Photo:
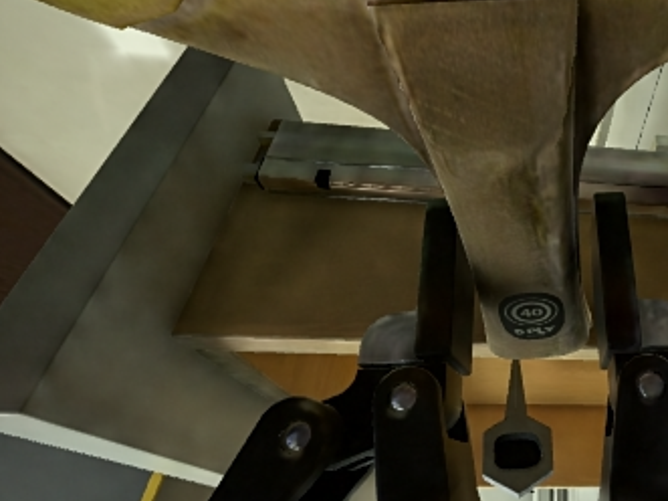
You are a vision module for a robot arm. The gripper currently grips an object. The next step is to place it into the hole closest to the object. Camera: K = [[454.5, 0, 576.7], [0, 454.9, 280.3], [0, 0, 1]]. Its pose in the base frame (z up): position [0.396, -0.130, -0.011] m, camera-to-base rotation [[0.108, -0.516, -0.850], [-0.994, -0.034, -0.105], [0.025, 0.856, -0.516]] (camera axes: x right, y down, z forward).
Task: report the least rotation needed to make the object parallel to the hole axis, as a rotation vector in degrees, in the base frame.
[0, 0, -6]
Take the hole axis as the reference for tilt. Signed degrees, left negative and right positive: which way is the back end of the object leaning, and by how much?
-6°
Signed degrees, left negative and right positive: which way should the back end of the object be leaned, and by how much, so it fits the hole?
+6°
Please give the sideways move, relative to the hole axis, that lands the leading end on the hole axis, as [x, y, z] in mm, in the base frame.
[0.0, 7.5, -1.2]
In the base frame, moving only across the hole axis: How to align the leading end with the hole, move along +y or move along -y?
+y
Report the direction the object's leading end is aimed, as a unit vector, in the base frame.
[-1.00, -0.10, 0.00]
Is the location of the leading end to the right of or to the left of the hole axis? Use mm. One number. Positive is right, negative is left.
+7.6
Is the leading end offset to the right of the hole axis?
Yes
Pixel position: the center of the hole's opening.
(518, 450)
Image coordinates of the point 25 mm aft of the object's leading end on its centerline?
(533, 285)
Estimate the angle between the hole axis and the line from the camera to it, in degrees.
11 deg
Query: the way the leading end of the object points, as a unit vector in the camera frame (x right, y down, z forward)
[-0.01, 0.52, 0.86]
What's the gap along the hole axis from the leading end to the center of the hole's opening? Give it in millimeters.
Hard to tell when looking along the axis: roughly 189 to 225 mm. A look from the side would help.
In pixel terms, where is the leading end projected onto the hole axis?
(516, 321)
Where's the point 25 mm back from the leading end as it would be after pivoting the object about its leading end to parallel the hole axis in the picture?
(543, 285)
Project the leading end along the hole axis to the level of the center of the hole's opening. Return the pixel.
(528, 452)
